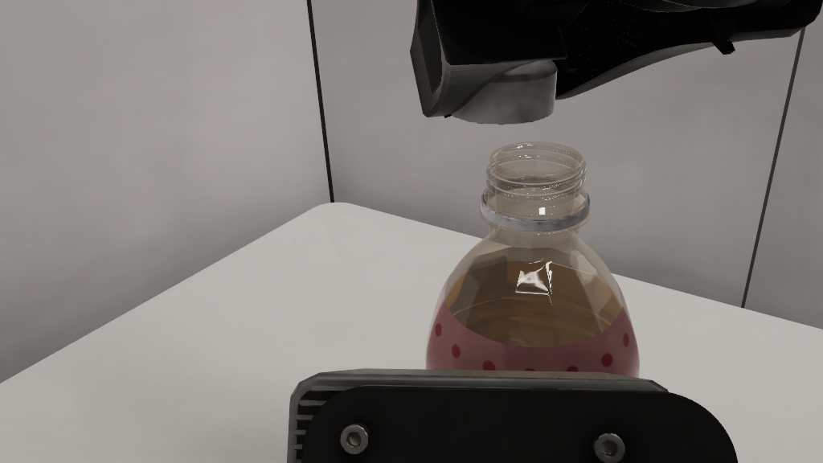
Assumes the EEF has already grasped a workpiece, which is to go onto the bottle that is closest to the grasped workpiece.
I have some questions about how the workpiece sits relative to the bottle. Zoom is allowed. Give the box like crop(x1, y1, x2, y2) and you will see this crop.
crop(350, 0, 610, 260)
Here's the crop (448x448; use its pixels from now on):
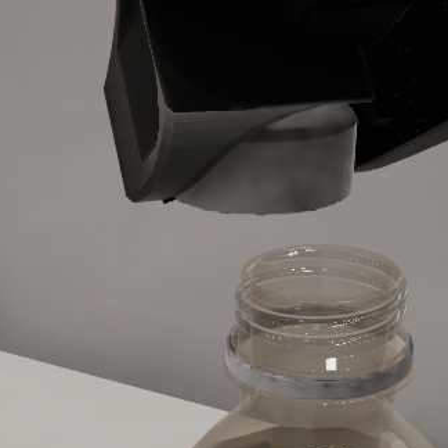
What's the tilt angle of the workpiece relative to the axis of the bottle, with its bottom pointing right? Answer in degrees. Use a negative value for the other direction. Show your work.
Bottom at (258, 187)
10 mm back along its center line: (260, 126)
If it were straight, that would be at (258, 126)
The difference has a component of 1.4 px right
At about 6.33 px/mm, that's 1.4 / 6.33 = 0.2 mm
Its upper end leans asin(0.2 / 10) = 1° that way, so its bottom points left
Final answer: -1
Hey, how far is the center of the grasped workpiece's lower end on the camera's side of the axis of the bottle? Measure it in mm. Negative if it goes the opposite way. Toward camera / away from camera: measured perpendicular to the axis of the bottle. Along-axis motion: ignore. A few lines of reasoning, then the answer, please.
Bottom at (258, 187), bottle at (319, 270)
Gap along the axis ≈ 9.4 mm
Pushed straight on, it lands at (257, 242)
Its miss has a component of 28.0 px away from the camera
Scale that way ≈ 2.21 px/mm
Offset = 28.0 / 2.21 = 12.7 mm
Final answer: -12.7
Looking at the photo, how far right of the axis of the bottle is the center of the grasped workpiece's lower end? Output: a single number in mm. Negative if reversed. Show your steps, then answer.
Bottom at (258, 187), bottle at (319, 270)
Gap along the axis ≈ 9.4 mm
Pushed straight on, it lands at (257, 242)
Its miss has a component of 62.5 px left
Scale that way ≈ 6.27 px/mm
Offset = 62.5 / 6.27 = 10.0 mm
Final answer: -10.0
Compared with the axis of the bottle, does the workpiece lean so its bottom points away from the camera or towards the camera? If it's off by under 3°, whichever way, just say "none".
none
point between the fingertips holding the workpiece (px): (236, 124)
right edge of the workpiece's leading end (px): (352, 188)
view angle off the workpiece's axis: 73°
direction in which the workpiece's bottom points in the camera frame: [0.03, 0.89, 0.45]
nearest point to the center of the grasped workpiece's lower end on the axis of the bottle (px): (321, 212)
